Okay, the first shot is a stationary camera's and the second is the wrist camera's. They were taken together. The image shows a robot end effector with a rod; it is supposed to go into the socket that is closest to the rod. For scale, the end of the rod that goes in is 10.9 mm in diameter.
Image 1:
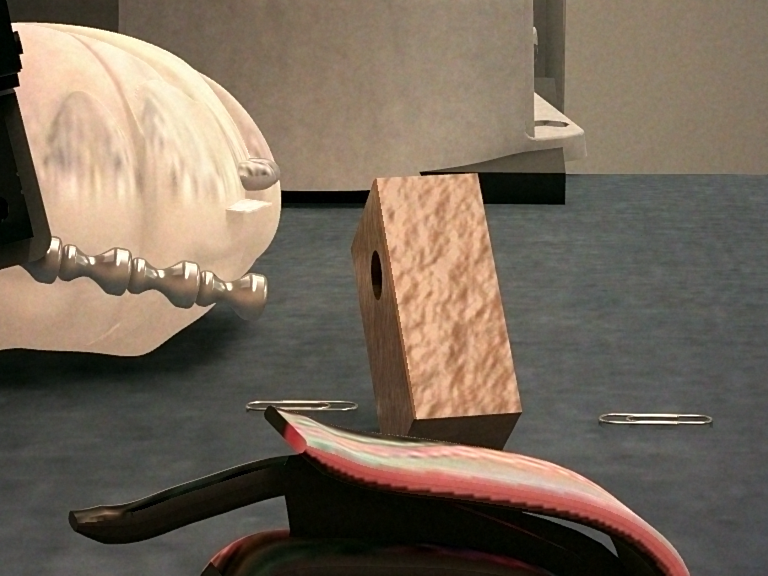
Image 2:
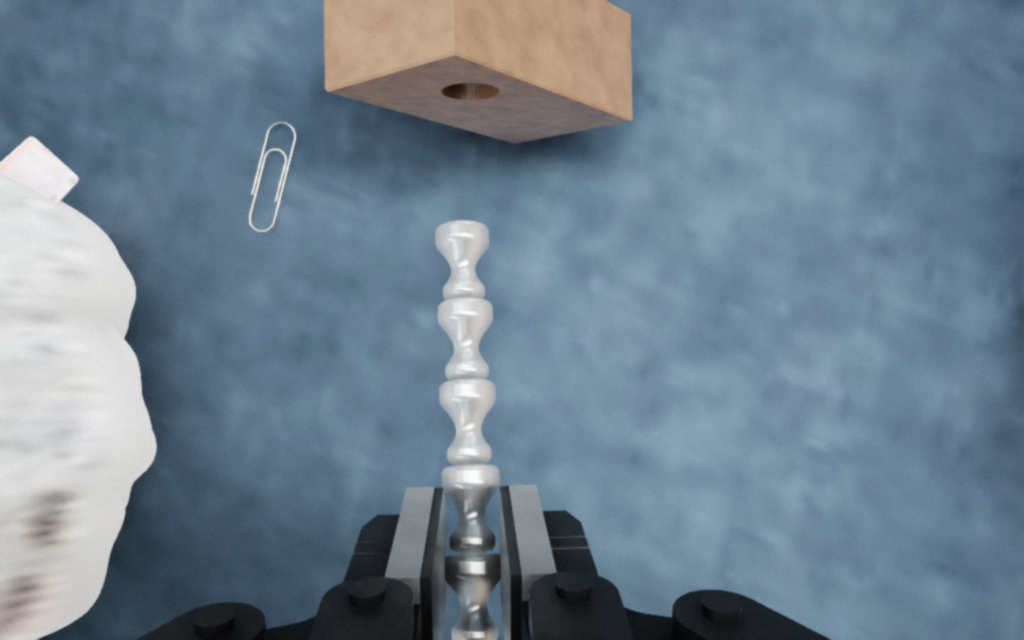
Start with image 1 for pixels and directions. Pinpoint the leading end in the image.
(262, 298)

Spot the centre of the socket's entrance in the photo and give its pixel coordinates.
(376, 275)

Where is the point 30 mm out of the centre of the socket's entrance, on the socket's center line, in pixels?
(248, 282)

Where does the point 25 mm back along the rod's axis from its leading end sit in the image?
(156, 279)

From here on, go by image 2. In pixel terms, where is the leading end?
(461, 227)

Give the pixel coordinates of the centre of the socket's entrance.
(470, 91)

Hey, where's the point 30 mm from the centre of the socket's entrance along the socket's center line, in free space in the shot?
(472, 242)

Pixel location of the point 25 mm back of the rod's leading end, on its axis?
(465, 347)

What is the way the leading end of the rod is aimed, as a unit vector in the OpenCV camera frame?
[-0.04, -0.97, 0.25]

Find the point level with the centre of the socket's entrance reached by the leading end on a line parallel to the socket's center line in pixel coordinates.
(460, 98)

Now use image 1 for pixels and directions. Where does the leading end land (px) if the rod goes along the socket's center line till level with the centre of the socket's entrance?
(374, 292)

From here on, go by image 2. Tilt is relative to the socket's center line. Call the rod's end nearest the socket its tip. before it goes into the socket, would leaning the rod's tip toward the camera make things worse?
no

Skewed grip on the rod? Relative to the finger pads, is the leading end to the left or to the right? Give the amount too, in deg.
1.2 deg left

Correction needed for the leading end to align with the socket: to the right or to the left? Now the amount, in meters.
0.0021 m right

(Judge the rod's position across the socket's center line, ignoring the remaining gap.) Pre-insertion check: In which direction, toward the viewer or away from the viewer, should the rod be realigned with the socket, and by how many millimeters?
Toward the viewer, 4.5 mm

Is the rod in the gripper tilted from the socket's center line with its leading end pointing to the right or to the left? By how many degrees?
0.9 deg left

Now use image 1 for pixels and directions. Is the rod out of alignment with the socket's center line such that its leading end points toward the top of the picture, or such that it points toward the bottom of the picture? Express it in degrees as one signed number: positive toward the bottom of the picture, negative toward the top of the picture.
+13.0

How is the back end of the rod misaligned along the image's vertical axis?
Tilted up
